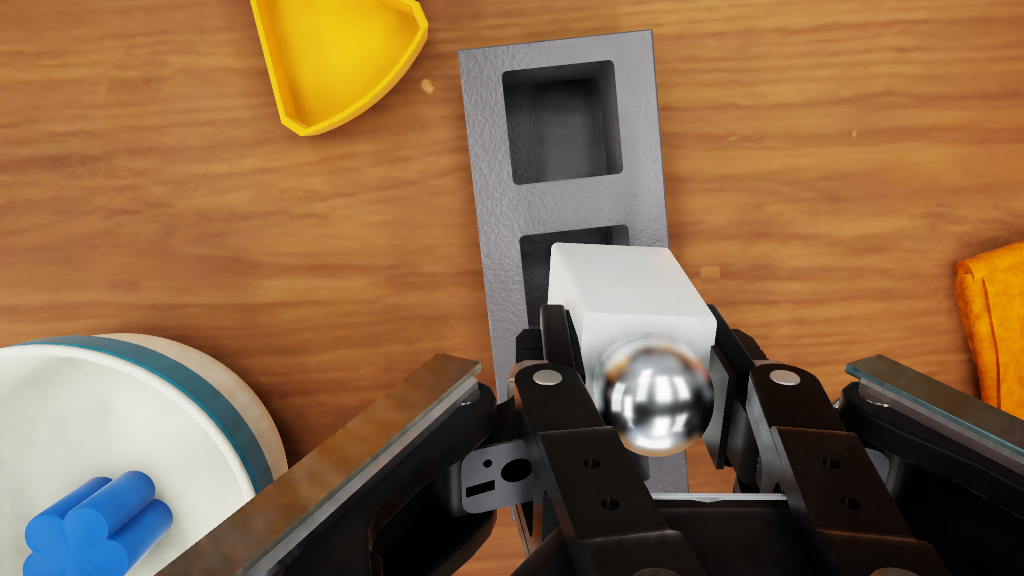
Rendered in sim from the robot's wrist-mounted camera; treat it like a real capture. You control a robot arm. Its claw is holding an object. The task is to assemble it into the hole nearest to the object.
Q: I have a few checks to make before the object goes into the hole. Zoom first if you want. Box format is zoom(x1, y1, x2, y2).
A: zoom(420, 180, 750, 510)
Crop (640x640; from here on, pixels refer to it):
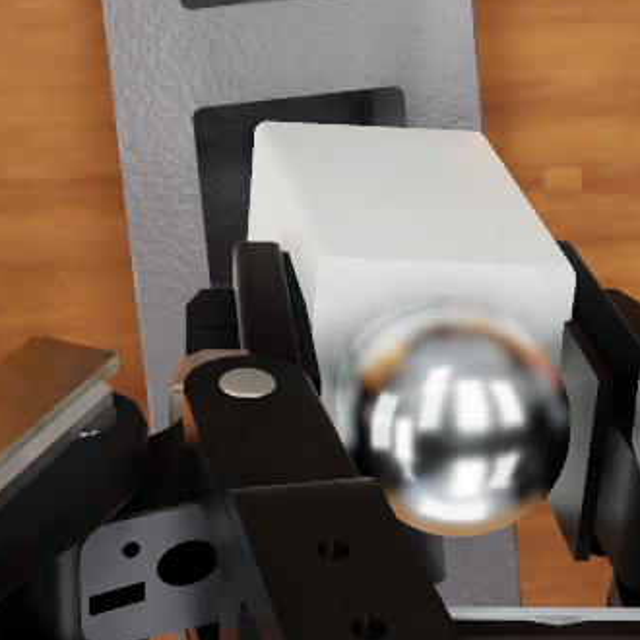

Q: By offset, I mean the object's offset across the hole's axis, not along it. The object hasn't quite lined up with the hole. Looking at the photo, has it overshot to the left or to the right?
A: It has overshot to the right.

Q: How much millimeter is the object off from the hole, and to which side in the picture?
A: 5.8 mm to the right

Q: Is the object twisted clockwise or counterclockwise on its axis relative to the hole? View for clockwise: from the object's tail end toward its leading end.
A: Clockwise

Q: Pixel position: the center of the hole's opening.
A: (307, 201)

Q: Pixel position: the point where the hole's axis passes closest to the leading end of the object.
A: (323, 218)

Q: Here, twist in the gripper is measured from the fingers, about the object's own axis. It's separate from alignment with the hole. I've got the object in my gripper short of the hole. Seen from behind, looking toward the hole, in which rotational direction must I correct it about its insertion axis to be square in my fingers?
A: Counter-clockwise

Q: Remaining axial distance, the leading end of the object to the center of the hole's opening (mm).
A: Can't tell exactly when looking along the axis: roughly 8 to 32 mm. A side view would settle it.

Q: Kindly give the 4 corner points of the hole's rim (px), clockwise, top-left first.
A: (191, 108), (403, 85), (421, 293), (213, 316)

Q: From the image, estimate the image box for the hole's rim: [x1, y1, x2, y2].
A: [191, 85, 421, 316]

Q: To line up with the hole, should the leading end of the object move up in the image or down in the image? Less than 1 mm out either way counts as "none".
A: Up

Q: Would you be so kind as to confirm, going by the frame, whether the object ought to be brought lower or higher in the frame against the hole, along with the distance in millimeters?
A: Higher, 2.8 mm

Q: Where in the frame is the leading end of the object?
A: (360, 235)

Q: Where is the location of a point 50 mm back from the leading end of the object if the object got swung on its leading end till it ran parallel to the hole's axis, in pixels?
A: (425, 297)

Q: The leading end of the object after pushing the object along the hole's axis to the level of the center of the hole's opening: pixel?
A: (341, 217)

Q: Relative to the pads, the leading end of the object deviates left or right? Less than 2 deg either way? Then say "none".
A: none

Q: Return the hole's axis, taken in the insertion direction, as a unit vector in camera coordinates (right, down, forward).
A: [-0.02, -0.13, 0.99]

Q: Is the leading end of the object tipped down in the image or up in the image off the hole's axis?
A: Up

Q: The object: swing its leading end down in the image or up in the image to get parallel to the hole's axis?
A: Down

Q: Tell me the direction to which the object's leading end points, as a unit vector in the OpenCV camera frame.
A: [-0.01, -0.26, 0.97]

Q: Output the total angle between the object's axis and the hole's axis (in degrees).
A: 8 deg
